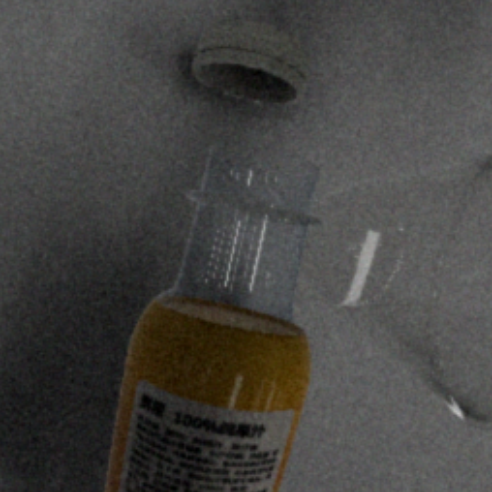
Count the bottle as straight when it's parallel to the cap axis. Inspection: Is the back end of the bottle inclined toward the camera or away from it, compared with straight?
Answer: The back end is inclined 3° toward the camera.
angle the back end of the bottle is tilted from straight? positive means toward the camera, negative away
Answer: +3°
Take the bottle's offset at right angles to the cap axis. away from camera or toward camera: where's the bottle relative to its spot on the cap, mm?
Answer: toward camera, 17.4 mm
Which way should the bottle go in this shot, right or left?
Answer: It should go left.
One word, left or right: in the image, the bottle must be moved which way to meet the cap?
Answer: left
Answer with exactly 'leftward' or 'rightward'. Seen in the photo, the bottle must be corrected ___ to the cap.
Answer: leftward
